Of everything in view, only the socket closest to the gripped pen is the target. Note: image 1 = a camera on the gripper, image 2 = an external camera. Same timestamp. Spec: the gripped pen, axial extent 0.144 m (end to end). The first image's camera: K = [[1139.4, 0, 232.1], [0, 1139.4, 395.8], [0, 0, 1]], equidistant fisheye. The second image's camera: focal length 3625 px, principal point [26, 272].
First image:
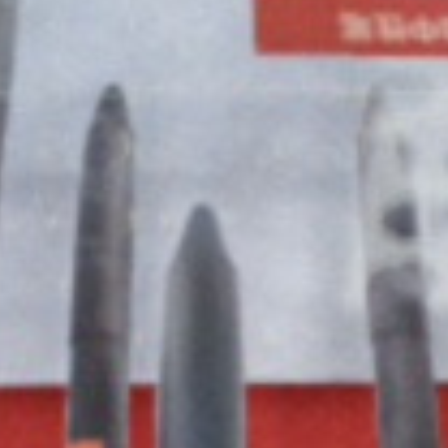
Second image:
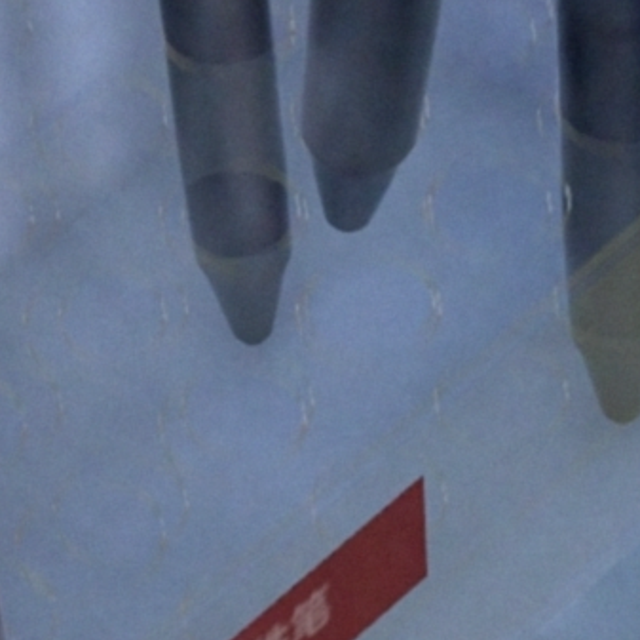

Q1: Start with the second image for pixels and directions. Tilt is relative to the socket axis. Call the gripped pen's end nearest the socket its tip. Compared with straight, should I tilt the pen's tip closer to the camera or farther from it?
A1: Closer to the camera.
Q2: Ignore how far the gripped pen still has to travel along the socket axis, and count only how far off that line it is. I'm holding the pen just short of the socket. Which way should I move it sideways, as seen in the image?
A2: Right.
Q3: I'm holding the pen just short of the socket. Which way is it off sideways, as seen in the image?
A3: Left.
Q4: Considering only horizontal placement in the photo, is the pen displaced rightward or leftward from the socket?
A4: It's displaced leftward.
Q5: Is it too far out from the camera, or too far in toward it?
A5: Too far out from the camera, 1.9 mm.
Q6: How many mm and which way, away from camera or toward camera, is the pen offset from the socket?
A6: 1.9 mm away from the camera.
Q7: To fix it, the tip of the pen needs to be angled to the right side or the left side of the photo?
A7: It needs to be angled to the right side.
